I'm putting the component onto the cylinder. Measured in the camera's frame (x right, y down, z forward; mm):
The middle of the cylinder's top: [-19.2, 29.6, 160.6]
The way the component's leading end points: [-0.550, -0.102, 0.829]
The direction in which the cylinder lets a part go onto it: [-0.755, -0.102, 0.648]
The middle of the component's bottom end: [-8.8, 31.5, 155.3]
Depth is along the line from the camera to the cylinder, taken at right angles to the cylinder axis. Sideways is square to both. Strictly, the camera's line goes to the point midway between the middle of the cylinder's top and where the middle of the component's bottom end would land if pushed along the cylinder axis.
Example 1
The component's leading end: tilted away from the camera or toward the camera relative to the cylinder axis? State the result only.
Away

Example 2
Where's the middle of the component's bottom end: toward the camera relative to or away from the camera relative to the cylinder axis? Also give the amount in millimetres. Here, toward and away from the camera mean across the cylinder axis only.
Away, 2.8 mm

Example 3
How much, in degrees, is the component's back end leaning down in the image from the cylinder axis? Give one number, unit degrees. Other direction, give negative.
+6
